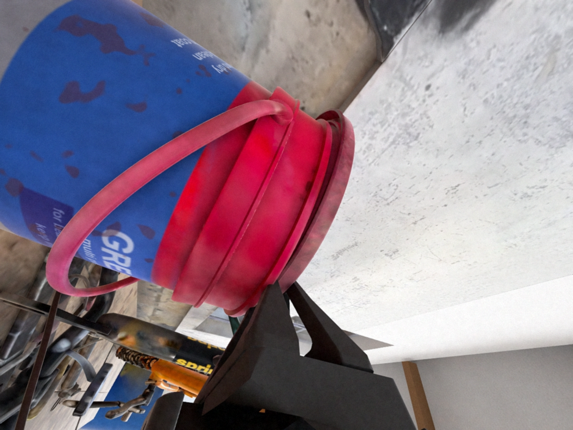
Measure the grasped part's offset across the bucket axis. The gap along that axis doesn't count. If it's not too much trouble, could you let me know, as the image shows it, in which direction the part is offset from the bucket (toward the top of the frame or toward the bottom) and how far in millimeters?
Toward the top of the frame, 15 mm
